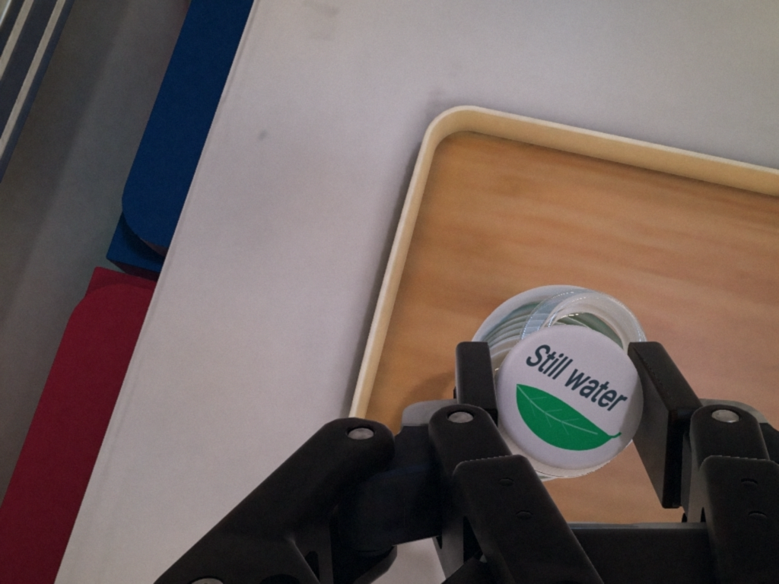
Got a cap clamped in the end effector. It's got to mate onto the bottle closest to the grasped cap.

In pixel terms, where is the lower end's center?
[560, 405]
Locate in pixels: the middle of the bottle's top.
[592, 340]
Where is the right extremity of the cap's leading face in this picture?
[631, 405]
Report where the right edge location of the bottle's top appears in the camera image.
[644, 340]
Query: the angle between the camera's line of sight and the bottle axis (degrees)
14 degrees
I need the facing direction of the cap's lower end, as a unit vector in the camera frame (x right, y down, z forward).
[0.05, 0.28, 0.96]
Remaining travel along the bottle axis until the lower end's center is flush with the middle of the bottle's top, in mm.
Can't tell exactly from nearly end-on: roughly 12 to 36 mm. A look from the side would settle it.
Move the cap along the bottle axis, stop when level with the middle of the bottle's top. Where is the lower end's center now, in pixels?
[551, 413]
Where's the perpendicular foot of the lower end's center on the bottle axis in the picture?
[605, 327]
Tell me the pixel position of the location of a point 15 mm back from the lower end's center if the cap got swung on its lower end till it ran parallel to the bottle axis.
[569, 398]
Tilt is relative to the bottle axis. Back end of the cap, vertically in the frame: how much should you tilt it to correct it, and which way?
3°, down
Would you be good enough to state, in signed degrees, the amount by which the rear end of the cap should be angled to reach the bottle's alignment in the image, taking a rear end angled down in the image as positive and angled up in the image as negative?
+3°
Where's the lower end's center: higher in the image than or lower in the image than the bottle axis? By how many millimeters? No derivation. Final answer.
Lower, 18.4 mm
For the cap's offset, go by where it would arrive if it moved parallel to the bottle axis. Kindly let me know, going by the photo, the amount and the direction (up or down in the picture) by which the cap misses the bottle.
Down, 18.4 mm
